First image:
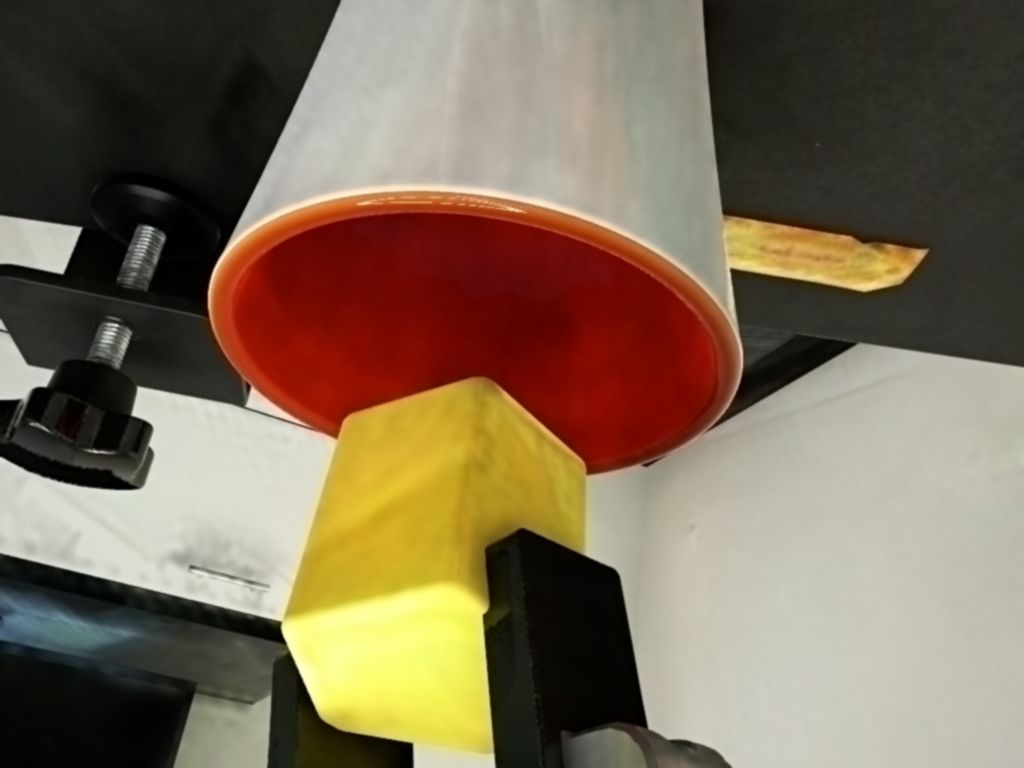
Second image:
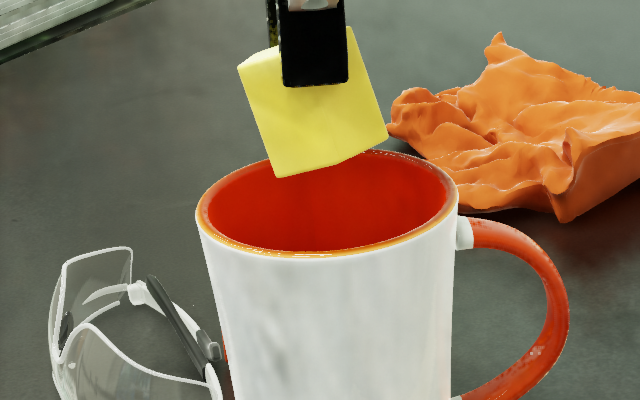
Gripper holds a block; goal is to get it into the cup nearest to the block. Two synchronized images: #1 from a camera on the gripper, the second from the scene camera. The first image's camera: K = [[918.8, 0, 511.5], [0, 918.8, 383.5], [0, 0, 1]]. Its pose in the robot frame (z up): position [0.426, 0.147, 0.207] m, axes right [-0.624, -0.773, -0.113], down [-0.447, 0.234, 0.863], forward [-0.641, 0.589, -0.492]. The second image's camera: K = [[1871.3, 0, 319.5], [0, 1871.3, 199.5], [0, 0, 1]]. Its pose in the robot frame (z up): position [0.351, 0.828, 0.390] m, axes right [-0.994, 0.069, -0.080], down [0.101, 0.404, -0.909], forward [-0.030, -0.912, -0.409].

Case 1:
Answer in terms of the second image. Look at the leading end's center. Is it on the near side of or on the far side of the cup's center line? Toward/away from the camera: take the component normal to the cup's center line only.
Near side

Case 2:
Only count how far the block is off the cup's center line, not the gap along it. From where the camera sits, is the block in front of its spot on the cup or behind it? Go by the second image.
in front

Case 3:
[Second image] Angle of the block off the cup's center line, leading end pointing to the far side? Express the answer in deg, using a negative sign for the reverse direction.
-14

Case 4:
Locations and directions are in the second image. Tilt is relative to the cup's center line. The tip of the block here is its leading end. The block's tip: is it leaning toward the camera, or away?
toward
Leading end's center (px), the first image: (460, 467)
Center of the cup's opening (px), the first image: (472, 374)
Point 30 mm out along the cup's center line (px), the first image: (446, 539)
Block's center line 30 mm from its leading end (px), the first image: (437, 619)
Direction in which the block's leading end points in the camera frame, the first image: [0.07, -0.65, 0.76]
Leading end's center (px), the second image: (331, 156)
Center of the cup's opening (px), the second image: (326, 197)
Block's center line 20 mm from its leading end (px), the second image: (311, 100)
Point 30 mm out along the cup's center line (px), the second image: (319, 116)
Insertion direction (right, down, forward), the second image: [0.08, 0.91, 0.41]
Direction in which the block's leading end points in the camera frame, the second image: [0.33, 0.93, 0.17]
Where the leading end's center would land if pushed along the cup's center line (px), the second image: (335, 199)
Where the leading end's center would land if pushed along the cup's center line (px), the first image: (472, 384)
